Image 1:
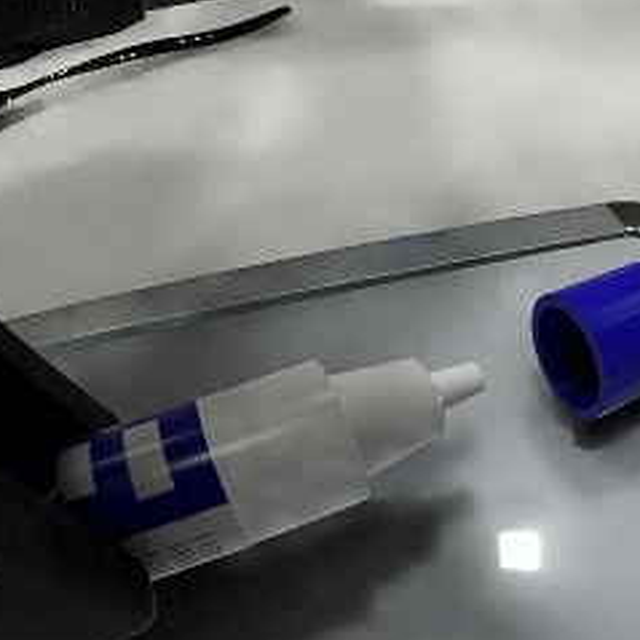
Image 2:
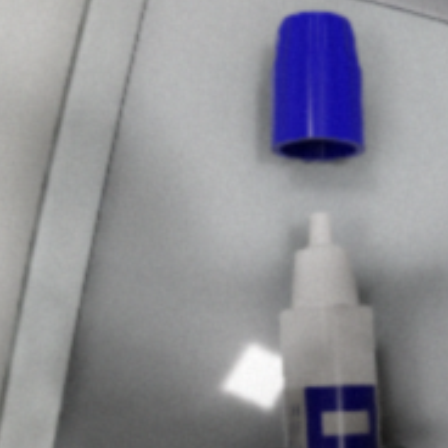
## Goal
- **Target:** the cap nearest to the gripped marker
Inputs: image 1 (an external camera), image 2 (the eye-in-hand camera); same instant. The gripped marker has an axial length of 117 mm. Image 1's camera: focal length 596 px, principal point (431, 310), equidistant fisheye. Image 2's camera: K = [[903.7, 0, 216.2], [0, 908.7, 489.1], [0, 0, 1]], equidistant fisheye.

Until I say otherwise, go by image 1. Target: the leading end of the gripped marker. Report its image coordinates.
(476, 376)
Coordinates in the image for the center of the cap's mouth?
(566, 358)
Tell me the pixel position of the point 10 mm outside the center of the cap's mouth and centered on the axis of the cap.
(503, 384)
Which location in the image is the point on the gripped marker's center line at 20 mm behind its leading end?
(326, 434)
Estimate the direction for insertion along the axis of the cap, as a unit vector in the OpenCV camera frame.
[0.91, -0.31, 0.27]
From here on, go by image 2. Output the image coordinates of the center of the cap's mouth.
(318, 149)
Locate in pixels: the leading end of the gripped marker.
(319, 214)
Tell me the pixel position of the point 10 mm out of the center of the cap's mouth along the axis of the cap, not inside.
(318, 199)
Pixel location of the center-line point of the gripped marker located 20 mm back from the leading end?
(325, 319)
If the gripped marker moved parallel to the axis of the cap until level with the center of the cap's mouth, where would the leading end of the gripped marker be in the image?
(318, 145)
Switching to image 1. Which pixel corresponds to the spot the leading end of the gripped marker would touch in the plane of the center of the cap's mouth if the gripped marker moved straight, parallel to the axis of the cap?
(566, 340)
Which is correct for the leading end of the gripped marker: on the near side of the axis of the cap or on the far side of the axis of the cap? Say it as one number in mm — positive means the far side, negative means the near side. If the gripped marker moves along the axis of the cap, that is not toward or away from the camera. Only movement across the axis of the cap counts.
-2
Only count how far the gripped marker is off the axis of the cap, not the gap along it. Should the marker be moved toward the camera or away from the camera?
away from the camera
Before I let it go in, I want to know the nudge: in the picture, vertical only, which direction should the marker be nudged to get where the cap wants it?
Down
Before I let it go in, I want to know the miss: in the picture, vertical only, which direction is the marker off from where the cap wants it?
Up
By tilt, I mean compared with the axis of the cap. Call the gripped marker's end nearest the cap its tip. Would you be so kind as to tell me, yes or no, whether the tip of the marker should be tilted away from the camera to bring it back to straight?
No
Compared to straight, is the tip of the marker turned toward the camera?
No
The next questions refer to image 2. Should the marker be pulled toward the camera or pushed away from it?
pushed
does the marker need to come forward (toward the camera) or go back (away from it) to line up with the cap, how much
back, 3 mm
